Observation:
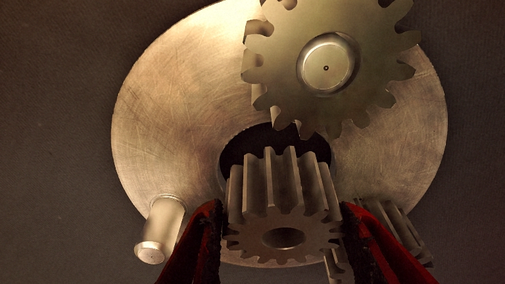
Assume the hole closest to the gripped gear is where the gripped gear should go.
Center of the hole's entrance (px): [276, 174]
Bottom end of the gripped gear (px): [278, 181]
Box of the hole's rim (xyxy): [217, 122, 335, 215]
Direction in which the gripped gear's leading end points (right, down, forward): [0.00, -0.68, 0.74]
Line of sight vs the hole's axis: 39.3°
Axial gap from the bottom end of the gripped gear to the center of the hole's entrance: 5 mm
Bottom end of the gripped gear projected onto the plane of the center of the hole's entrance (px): [277, 174]
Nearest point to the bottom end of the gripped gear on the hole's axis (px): [277, 181]
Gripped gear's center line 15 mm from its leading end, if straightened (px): [281, 208]

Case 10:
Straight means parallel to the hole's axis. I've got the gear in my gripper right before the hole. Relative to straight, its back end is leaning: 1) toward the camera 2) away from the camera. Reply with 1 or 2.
2

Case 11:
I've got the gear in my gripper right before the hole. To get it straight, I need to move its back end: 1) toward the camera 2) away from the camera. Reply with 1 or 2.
1

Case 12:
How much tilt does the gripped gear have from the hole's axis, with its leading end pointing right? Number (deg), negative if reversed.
1.2

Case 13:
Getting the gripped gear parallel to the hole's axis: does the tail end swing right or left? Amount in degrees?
1.2° right
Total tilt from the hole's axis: 10.5°
